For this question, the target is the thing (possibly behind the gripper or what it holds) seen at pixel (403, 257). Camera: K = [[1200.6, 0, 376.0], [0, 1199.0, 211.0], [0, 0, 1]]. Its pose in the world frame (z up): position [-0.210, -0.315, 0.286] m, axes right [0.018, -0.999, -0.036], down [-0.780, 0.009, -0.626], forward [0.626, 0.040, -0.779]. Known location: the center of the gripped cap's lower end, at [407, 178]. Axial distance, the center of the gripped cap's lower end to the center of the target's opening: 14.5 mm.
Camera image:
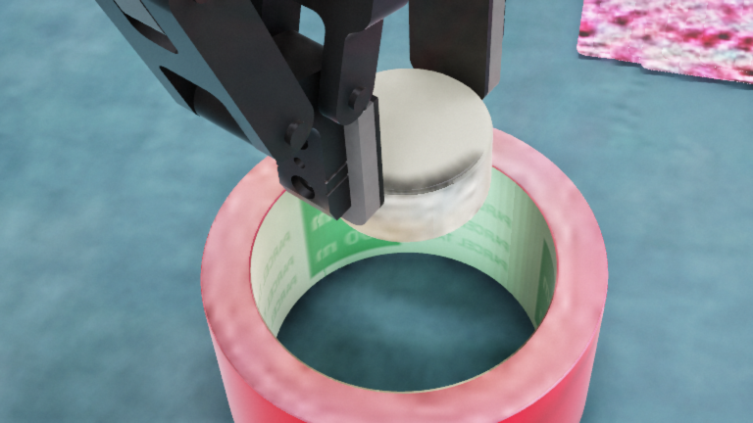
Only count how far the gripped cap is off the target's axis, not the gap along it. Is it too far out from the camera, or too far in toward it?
Too far out from the camera, 13 mm.
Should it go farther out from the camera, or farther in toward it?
Farther in toward the camera, 13 mm.
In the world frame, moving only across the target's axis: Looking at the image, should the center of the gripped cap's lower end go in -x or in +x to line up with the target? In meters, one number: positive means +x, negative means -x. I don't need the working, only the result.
-0.013
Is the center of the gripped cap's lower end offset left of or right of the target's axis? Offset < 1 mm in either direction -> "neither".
Right
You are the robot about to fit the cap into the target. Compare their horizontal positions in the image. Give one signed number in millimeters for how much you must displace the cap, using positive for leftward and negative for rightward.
+2 mm
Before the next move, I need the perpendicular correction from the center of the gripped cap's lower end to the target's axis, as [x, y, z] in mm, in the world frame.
[-13.3, 1.2, 0.0]
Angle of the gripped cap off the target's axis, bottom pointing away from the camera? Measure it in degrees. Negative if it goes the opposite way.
-1
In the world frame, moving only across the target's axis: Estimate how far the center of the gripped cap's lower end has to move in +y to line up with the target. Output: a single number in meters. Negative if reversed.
0.001
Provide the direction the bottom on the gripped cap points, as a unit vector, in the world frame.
[-0.01, -0.01, -1.00]
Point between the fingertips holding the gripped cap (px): [397, 121]
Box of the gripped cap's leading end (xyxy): [324, 118, 491, 244]
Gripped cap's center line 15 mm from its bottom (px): [405, 136]
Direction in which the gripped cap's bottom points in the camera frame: [0.05, 0.63, 0.77]
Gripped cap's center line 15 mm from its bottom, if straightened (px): [406, 136]
